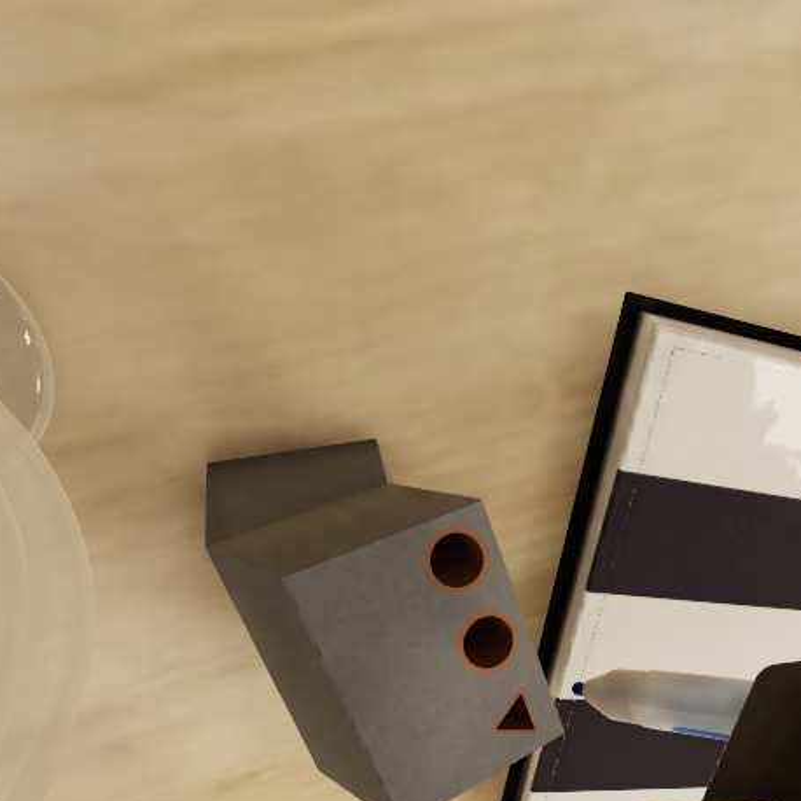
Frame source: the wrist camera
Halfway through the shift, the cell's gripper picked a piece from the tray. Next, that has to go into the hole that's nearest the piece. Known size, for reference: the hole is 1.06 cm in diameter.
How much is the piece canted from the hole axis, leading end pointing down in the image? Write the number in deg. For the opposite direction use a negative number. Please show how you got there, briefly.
Leading end at (575, 688)
30 mm back along its center line: (683, 702)
If it were straight, that would be at (680, 728)
The difference has a component of 25.5 px up in the image
At about 6.36 px/mm, that's 25.5 / 6.36 = 4.0 mm
Its tail end leans asin(4.0 / 30) = 8° that way, so its leading end points down in the image
So: +8
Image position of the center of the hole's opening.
(488, 642)
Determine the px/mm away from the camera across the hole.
4.6
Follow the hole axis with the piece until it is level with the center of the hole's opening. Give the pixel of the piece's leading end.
(487, 654)
